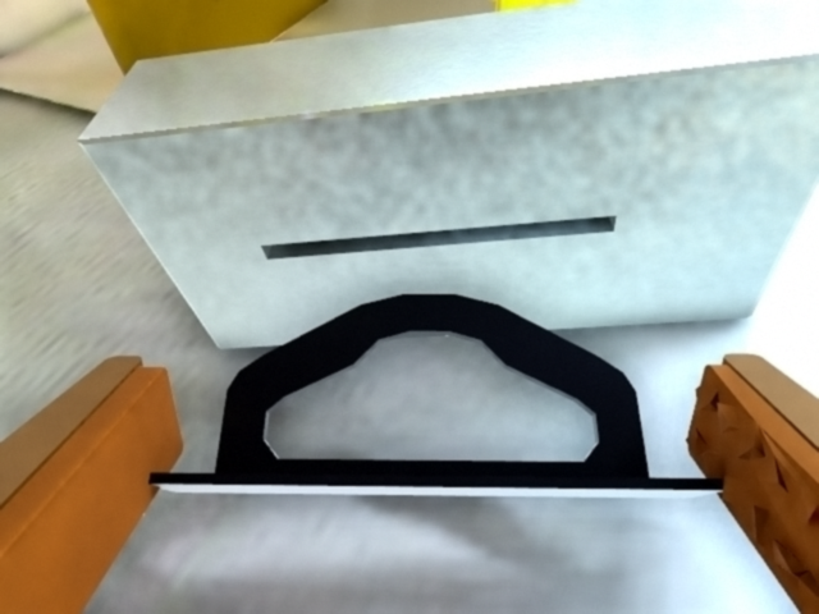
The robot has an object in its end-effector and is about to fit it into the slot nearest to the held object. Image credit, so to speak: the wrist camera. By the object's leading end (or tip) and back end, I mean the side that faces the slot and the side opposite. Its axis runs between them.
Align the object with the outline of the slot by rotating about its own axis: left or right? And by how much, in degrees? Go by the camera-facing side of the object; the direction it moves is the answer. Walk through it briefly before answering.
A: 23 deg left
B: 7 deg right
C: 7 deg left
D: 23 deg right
Across its leading end, its midline runs from [361, 296] to [497, 296]
Matched to the slot, that would run from [363, 300] to [497, 292]
So it's rolled about 7° right
Answer: C

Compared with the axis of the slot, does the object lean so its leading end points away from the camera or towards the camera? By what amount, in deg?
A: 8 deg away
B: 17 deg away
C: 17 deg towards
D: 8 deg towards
C

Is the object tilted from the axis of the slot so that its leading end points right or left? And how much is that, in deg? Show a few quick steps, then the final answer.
Leading end at [429, 296]
20 mm back along its center line: [429, 449]
If it were straight, that would be at [426, 433]
The difference has a component of 3.0 px right
At about 8.78 px/mm, that's 3.0 / 8.78 = 0.3 mm
Its back end leans asin(0.3 / 20) = 1° that way, so its leading end points left
Answer: 1 deg left

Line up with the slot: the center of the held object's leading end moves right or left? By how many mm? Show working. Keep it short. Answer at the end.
Leading end at [429, 296], slot at [432, 238]
Gap along the axis ≈ 11.3 mm
Pushed straight in, it lands at [430, 238]
Its miss has a component of 1.7 px left
Scale that way ≈ 6.85 px/mm
Offset = 1.7 / 6.85 = 0.2 mm
Answer: 0.2 mm right
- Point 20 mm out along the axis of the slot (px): [430, 349]
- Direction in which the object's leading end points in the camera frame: [0.01, -0.92, 0.40]
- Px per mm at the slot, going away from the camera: 5.1
